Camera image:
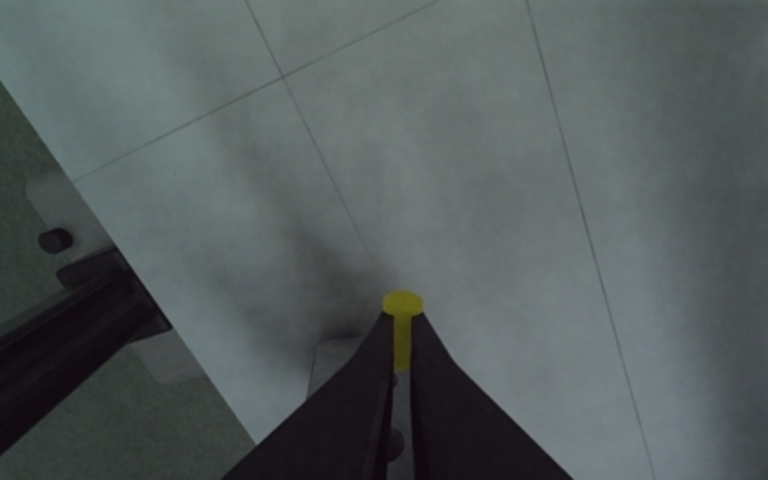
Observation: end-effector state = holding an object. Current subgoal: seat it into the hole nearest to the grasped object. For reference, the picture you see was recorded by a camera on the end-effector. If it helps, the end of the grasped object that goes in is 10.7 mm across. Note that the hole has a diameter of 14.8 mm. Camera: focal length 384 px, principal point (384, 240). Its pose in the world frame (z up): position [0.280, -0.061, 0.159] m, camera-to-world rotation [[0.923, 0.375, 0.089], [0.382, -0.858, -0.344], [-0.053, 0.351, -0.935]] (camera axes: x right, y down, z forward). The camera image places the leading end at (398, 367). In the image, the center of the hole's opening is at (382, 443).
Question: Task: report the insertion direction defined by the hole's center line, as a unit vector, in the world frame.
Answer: [0.45, -0.89, 0.00]
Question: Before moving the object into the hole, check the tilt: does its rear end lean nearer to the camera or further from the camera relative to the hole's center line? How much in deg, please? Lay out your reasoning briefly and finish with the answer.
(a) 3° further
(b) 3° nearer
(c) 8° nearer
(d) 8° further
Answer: Leading end at (398, 367)
20 mm back along its center line: (402, 312)
If it were straight, that would be at (394, 310)
The difference has a component of 1.8 px nearer to the camera
At about 1.82 px/mm, that's 1.8 / 1.82 = 1.0 mm
Its rear end leans asin(1.0 / 20) = 3° that way, so its leading end points further from the camera
Final answer: b
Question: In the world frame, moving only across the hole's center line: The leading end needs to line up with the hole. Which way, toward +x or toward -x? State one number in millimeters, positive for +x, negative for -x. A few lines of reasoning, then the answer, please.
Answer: Move to the right ≈ -7.3 mm, along [0.89, 0.45, -0.10]
Move further from the camera ≈ -1.0 mm, along [-0.09, -0.05, -0.99]
x: -7.3 × 0.89 + -1.0 × -0.09 = -6.4 mm
Final answer: -6.4
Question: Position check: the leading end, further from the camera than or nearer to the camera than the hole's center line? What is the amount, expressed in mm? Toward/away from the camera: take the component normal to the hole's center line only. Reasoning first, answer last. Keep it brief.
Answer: Leading end at (398, 367), hole at (382, 443)
Gap along the axis ≈ 29.2 mm
Pushed straight in, it lands at (404, 438)
Its miss has a component of 2.4 px further from the camera
Scale that way ≈ 2.51 px/mm
Offset = 2.4 / 2.51 = 1.0 mm
Final answer: 1.0 mm further
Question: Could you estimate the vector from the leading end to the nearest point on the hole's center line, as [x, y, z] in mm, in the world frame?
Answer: [-6.4, -3.2, 1.7]
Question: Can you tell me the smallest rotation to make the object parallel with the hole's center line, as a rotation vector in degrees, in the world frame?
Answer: [-2, -1, 7]
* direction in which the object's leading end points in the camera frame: [-0.04, 0.92, 0.39]
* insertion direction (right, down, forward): [0.08, 0.93, 0.35]
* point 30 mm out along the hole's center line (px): (375, 369)
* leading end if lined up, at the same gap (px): (375, 371)
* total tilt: 7°
